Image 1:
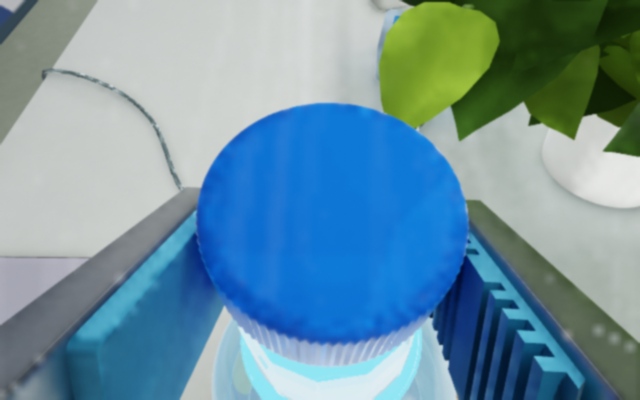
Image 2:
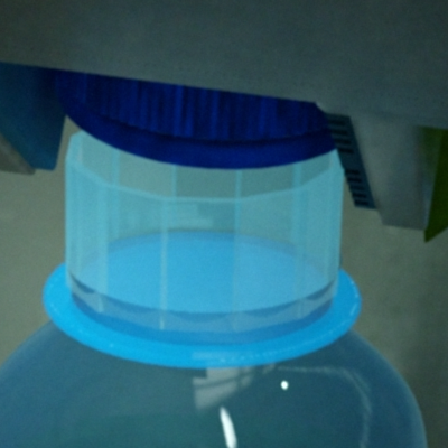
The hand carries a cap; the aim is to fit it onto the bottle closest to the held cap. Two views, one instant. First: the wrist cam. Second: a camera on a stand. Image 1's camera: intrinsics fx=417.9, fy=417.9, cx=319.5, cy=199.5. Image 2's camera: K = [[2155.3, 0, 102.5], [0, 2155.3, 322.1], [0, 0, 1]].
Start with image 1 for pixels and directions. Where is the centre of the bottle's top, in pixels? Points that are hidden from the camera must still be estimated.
(328, 291)

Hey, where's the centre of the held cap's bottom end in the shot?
(328, 254)

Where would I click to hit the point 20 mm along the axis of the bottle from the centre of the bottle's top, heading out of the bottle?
(324, 234)

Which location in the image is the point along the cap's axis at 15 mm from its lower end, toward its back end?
(331, 216)

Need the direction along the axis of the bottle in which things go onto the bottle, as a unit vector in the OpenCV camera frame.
[0.04, 0.61, 0.79]

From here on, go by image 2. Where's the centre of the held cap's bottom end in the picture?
(213, 97)

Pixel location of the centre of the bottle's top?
(204, 151)

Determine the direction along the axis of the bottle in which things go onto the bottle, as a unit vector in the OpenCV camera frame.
[0.00, 0.91, 0.42]

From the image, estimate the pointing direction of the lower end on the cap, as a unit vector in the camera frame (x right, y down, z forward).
[-0.04, 0.84, 0.53]

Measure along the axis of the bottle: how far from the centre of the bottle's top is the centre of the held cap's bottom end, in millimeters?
5.5 mm

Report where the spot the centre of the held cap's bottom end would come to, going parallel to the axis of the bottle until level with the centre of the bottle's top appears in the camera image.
(212, 138)

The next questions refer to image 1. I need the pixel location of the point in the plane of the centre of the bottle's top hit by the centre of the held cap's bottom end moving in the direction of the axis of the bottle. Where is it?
(328, 268)

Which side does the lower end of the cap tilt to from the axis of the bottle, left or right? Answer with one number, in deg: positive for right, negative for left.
-3

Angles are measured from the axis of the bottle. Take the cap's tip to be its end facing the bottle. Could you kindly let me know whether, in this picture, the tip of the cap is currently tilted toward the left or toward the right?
The tip is tilted toward the left.

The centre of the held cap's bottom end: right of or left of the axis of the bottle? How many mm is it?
0.4 mm right

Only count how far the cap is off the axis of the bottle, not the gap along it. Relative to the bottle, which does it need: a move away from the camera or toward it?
toward

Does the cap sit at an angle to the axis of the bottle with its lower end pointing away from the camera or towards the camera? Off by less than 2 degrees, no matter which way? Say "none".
away
